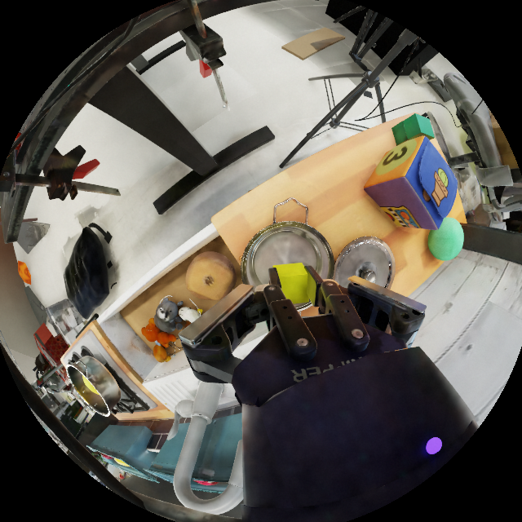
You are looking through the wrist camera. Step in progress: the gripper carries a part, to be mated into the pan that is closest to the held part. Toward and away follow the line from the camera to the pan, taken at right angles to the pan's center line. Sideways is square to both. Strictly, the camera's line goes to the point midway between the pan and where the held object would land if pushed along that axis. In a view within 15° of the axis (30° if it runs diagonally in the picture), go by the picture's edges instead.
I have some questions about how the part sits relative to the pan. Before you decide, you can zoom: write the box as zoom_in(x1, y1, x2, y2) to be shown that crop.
zoom_in(170, 160, 370, 360)
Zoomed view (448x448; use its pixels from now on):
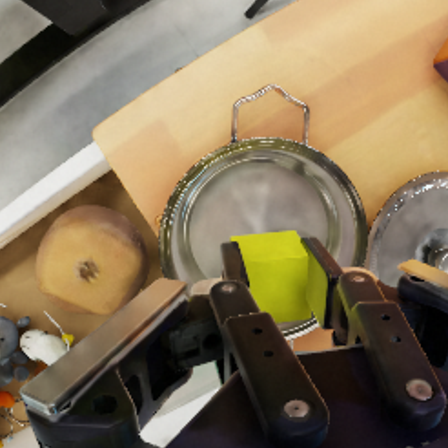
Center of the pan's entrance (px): [266, 246]
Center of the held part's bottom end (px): [264, 263]
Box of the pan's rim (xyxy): [162, 141, 364, 340]
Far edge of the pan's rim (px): [306, 330]
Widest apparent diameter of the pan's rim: 205 px
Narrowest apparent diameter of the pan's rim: 197 px
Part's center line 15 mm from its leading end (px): [270, 278]
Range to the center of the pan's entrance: 19.7 cm
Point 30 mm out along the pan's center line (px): [276, 264]
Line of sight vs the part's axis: 28°
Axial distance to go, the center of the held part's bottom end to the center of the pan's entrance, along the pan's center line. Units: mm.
Hard to tell from this far: roughly 0 to 16 mm. A closer look would help.
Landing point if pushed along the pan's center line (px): [261, 257]
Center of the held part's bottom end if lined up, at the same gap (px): [269, 251]
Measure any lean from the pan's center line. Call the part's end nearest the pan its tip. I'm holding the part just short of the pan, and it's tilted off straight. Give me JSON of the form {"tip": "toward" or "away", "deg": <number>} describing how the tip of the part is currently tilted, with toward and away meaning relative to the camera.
{"tip": "toward", "deg": 10}
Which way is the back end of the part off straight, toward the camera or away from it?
Away from the camera, by 10°.
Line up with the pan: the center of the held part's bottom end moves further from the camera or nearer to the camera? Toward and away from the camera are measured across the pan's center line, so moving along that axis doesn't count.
Nearer
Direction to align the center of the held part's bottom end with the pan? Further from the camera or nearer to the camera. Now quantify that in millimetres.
3.5 mm nearer
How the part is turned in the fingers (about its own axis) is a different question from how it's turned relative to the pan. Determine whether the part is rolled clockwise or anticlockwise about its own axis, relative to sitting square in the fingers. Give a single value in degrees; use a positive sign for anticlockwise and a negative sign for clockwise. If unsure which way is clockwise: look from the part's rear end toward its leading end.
2
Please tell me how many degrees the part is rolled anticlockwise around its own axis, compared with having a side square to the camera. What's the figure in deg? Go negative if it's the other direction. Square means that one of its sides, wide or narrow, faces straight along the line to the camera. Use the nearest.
-17
